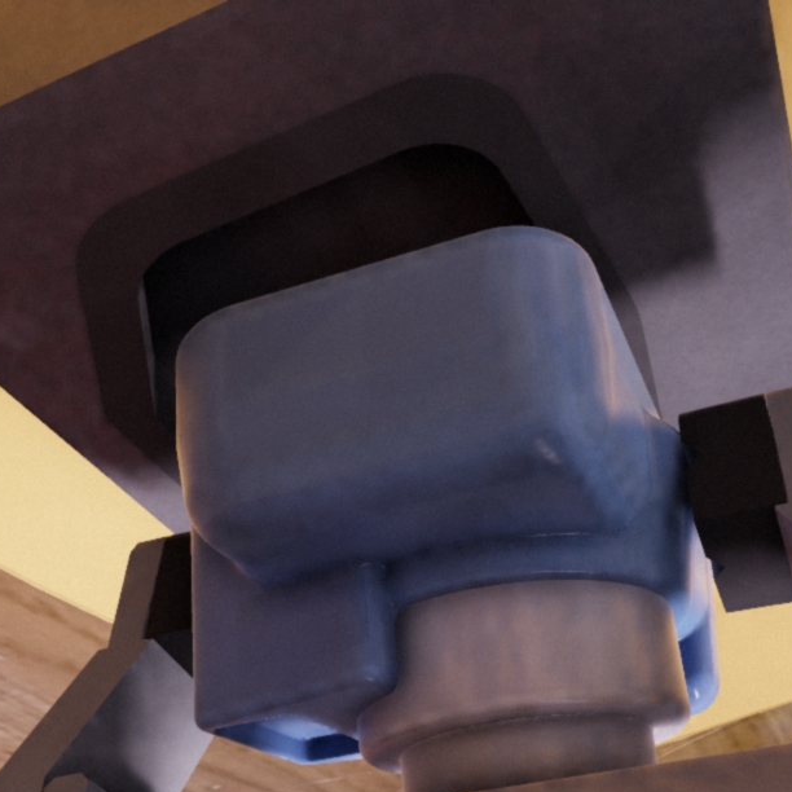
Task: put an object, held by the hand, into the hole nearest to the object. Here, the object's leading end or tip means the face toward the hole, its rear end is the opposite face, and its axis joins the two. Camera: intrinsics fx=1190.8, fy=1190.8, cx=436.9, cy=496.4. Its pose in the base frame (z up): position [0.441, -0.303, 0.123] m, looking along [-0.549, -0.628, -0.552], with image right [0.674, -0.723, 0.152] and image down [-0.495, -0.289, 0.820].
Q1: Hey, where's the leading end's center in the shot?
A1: (457, 437)

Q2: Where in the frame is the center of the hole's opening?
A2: (409, 419)

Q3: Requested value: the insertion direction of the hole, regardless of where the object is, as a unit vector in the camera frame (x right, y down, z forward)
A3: [-0.15, -0.82, 0.55]

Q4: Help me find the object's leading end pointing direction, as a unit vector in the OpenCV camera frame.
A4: [-0.10, -0.91, 0.40]

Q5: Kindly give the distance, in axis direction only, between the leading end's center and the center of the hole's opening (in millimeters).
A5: 12 mm

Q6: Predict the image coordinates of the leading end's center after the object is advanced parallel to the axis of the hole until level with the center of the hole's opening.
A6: (442, 363)

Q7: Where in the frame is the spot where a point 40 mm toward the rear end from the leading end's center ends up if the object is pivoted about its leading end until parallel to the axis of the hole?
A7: (517, 735)

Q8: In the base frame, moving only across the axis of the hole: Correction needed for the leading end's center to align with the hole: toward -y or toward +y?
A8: -y

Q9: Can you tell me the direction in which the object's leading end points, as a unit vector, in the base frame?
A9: [0.17, 0.08, -0.98]

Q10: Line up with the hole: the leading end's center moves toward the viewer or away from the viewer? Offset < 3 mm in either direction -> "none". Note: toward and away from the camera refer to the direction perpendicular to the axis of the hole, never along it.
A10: away

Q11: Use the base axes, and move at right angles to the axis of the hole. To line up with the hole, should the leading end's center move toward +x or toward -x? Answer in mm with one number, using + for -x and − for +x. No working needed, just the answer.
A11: +11

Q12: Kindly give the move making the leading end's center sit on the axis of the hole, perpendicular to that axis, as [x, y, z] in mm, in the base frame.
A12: [-11.2, -4.2, 0.0]

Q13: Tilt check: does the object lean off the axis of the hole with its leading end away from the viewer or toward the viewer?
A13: toward

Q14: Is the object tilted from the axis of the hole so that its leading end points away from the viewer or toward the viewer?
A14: toward

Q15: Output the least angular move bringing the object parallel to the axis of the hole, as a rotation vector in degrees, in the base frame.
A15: [-5, 10, 0]

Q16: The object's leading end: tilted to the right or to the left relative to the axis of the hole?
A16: right

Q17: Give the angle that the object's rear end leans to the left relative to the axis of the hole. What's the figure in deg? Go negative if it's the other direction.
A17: +4
